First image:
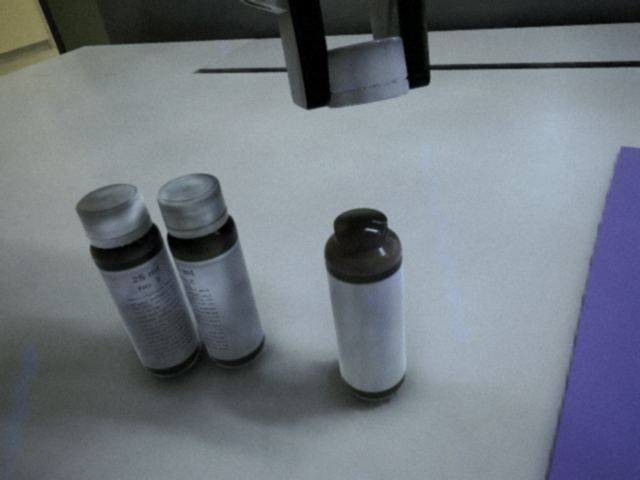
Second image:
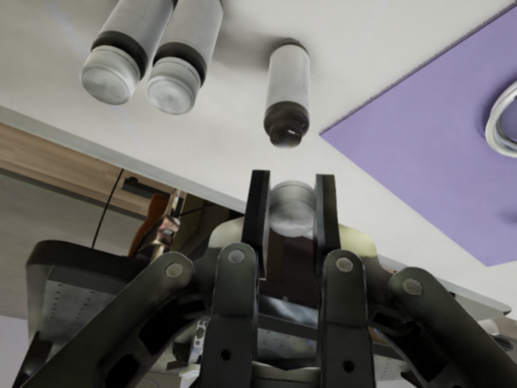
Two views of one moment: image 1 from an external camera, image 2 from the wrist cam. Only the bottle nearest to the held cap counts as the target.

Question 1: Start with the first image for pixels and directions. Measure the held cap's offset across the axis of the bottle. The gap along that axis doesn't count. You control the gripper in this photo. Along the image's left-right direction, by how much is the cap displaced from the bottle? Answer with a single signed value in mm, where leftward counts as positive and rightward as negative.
-5 mm

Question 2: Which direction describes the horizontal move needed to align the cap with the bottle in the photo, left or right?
Left

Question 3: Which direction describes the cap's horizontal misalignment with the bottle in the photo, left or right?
Right

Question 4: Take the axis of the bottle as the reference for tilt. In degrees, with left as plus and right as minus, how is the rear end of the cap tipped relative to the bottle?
+4.7°

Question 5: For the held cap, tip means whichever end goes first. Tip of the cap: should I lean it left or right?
Left.

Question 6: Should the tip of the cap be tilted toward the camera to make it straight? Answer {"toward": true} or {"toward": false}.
{"toward": false}

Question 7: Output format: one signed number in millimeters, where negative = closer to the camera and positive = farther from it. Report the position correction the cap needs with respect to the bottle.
-1
